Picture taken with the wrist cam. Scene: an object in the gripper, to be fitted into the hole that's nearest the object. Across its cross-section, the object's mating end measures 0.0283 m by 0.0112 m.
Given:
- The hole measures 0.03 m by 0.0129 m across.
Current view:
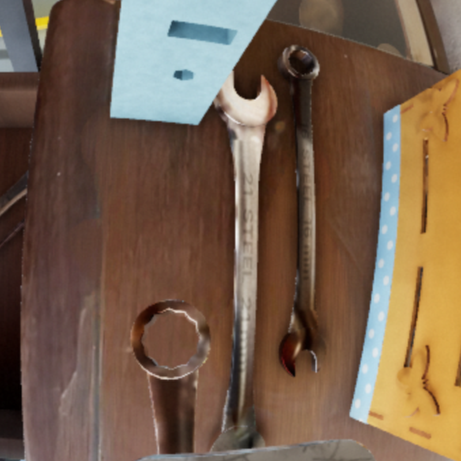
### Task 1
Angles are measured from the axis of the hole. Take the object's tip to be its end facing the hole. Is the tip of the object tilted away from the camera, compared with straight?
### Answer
Yes
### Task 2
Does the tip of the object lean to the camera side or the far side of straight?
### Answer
It leans to the far side, by 10.6°.
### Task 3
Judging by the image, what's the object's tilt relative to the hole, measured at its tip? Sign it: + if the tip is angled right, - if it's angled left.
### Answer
-4.5°
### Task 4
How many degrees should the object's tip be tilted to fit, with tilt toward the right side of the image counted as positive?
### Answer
4.5°
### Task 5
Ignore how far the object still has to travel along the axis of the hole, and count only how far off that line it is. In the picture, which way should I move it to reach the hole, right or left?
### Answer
right
